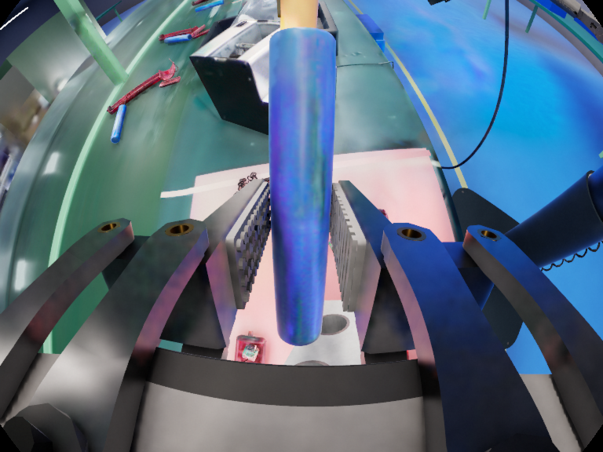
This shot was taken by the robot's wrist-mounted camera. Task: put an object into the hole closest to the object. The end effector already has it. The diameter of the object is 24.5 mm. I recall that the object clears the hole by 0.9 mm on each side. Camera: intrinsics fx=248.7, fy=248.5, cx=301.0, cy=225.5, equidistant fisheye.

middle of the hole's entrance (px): (308, 376)
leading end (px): (299, 331)
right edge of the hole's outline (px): (329, 371)
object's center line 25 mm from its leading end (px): (299, 298)
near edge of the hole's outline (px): (312, 391)
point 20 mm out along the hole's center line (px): (303, 353)
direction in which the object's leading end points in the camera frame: [-0.01, 0.92, 0.40]
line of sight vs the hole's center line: 45°
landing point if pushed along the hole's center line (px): (308, 372)
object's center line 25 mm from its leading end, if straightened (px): (291, 292)

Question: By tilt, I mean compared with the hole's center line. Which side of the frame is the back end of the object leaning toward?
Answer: Right

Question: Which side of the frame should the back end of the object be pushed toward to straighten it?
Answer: Left

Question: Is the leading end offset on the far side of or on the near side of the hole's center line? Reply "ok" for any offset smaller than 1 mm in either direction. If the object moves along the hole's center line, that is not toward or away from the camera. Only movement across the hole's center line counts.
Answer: far side

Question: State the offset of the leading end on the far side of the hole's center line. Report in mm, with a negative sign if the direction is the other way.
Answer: 3.4

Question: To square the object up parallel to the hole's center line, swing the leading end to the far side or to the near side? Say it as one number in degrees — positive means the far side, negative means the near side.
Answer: -15
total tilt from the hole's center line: 17°
